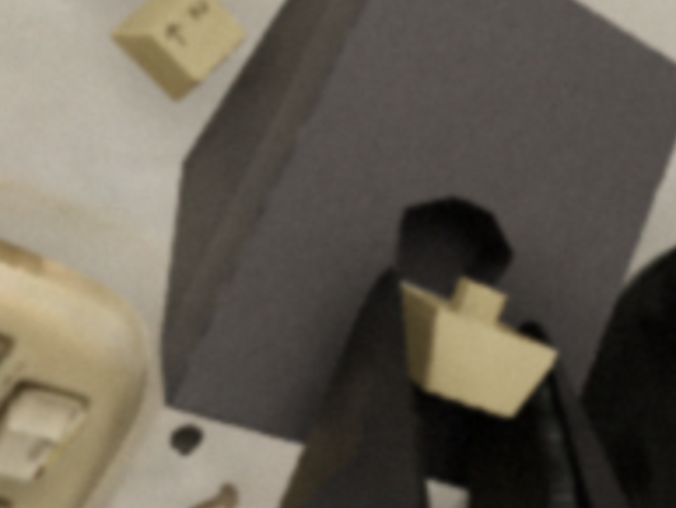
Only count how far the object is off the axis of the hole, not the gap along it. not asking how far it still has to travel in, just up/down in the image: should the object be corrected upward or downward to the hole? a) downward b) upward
b
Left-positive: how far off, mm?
3.3 mm
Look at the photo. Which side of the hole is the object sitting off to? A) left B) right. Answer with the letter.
A
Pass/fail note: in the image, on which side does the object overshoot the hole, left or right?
Left
